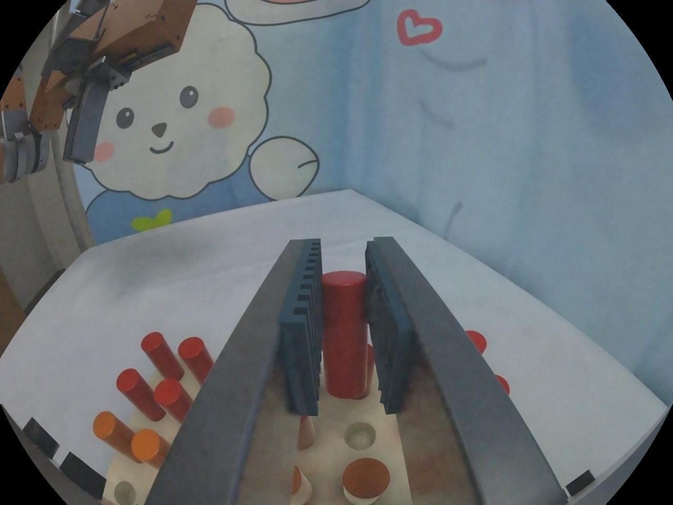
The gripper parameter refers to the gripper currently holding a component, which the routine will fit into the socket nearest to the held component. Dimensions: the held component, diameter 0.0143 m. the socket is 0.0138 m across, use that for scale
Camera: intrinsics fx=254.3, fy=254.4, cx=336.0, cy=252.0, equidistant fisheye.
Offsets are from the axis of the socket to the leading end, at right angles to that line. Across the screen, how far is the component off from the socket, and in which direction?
6 mm to the left
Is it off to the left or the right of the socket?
left
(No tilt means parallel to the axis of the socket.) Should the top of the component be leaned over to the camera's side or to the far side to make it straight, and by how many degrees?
To the camera's side, 18 degrees.
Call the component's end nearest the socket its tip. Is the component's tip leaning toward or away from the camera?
It's leaning toward the camera.
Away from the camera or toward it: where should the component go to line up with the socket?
Toward it
